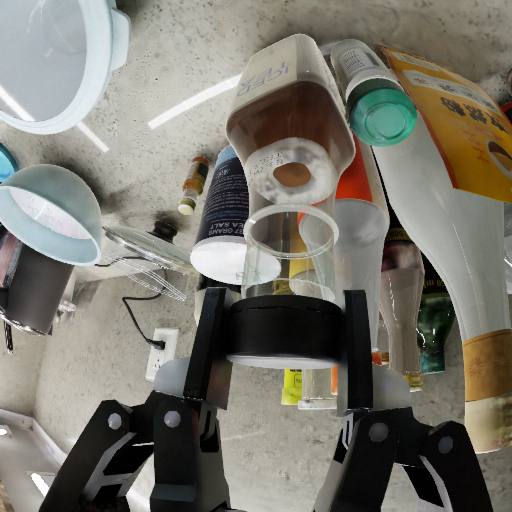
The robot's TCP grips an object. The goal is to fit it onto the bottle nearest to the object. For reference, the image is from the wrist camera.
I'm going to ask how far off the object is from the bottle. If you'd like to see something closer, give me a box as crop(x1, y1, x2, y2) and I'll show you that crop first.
crop(180, 200, 380, 400)
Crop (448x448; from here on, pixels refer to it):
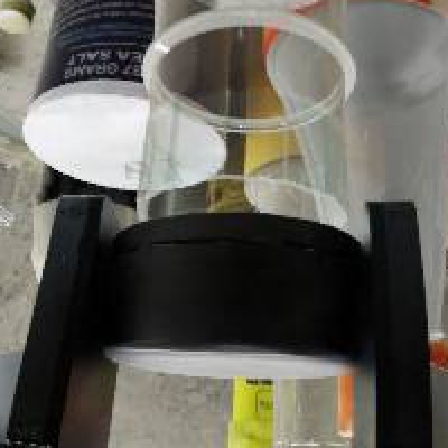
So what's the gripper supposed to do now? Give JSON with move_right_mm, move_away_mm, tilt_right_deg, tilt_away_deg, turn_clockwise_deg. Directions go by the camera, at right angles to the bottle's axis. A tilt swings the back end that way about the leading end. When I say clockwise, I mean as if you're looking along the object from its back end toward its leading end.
{"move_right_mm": 0.1, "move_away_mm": -0.1, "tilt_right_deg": -1, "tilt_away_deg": 0, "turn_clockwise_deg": 0}
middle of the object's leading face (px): (238,254)
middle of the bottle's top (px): (240,219)
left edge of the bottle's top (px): (135,213)
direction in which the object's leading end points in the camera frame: [0.09, -0.87, 0.49]
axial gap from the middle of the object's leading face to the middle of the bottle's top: 6 mm
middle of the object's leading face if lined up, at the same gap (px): (238,253)
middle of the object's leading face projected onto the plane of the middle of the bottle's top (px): (240,219)
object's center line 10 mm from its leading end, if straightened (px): (233,315)
